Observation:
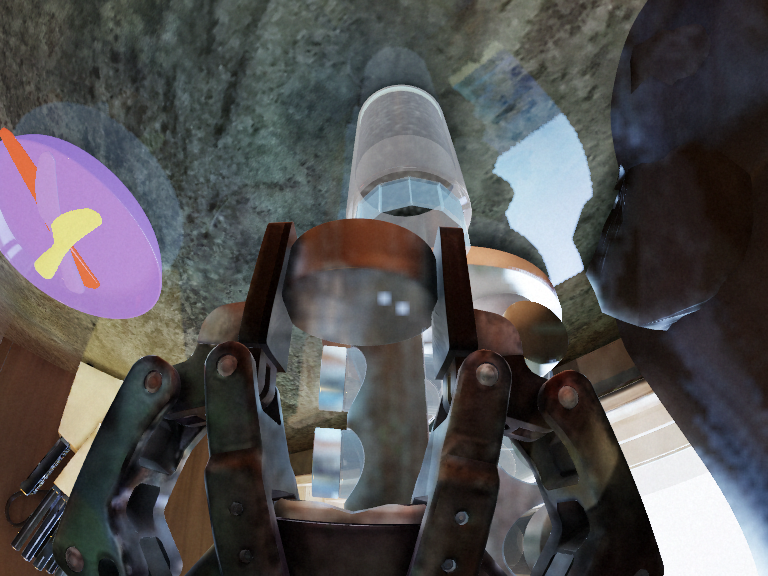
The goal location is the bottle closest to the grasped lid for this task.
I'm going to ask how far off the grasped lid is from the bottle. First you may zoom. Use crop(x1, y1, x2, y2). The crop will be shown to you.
crop(130, 0, 530, 400)
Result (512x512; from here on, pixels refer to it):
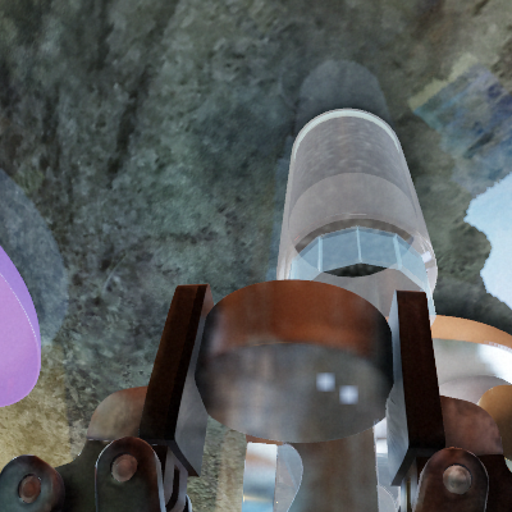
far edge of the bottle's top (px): (357, 366)
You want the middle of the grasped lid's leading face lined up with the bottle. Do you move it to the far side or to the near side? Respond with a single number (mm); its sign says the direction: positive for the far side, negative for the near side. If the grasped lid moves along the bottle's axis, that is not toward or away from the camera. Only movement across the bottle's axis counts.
+2
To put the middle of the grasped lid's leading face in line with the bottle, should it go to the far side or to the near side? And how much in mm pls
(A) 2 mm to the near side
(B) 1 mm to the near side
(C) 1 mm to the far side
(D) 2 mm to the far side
D
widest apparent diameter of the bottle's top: 151 px
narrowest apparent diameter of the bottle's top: 107 px
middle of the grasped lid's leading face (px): (297, 342)
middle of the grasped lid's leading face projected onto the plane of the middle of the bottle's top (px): (298, 314)
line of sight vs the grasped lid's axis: 54 degrees
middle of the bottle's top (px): (360, 318)
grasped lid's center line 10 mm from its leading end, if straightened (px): (295, 377)
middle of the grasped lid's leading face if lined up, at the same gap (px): (362, 346)
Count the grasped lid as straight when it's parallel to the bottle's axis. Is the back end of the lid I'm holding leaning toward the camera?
No.
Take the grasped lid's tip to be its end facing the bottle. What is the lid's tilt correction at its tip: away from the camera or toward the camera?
The tip needs 6° away from the camera.
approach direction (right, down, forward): [0.00, -0.78, 0.63]
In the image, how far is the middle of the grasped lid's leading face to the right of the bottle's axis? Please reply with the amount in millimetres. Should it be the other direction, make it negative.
-15
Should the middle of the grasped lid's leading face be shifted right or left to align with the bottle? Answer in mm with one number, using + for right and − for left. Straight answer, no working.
+15
